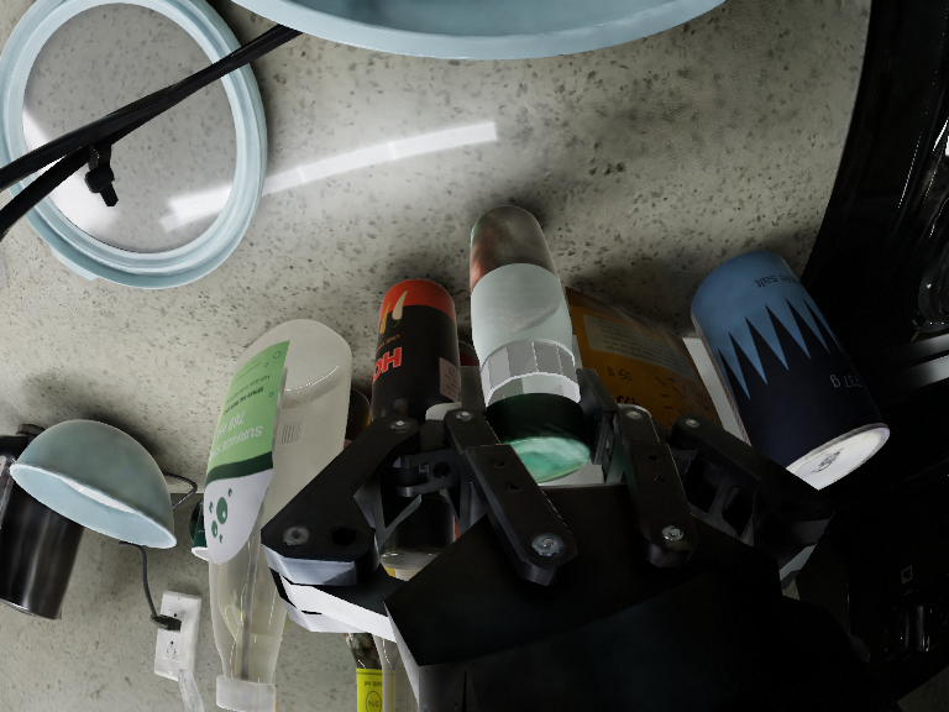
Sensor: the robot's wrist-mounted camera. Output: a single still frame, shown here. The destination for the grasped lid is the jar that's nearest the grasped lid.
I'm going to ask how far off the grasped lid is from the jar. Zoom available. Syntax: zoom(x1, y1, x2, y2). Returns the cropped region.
zoom(420, 320, 590, 490)
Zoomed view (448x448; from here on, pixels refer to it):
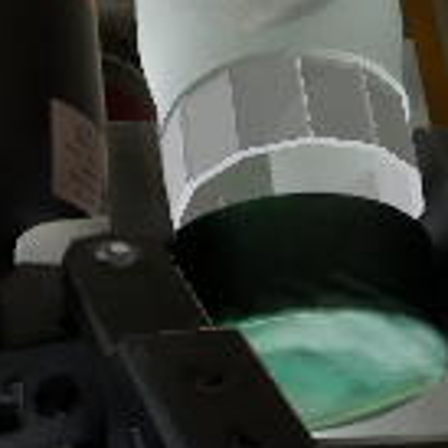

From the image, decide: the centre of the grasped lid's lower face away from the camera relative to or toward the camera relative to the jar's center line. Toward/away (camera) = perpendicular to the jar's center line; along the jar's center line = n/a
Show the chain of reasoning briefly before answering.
Leading end at [290, 270], jar at [298, 215]
Gap along the axis ≈ 4.9 mm
Pushed straight on, it lands at [286, 242]
Its miss has a component of 24.3 px away from the camera
Scale that way ≈ 3.78 px/mm
Offset = 24.3 / 3.78 = 6.4 mm
So: Away

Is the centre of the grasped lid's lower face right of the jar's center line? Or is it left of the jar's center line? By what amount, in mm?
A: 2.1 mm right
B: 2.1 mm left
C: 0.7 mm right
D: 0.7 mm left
B

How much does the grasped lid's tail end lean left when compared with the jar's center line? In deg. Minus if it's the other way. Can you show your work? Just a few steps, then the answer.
Leading end at [290, 270]
10 mm back along its center line: [297, 333]
If it were straight, that would be at [299, 332]
The difference has a component of 1.7 px left
At about 7.3 px/mm, that's 1.7 / 7.3 = 0.2 mm
Its tail end leans asin(0.2 / 10) = 1° that way, so its leading end points right
So: 1

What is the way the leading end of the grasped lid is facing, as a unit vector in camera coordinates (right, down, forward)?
[-0.03, -0.78, 0.62]

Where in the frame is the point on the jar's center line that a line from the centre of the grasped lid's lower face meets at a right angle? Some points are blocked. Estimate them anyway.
[302, 245]
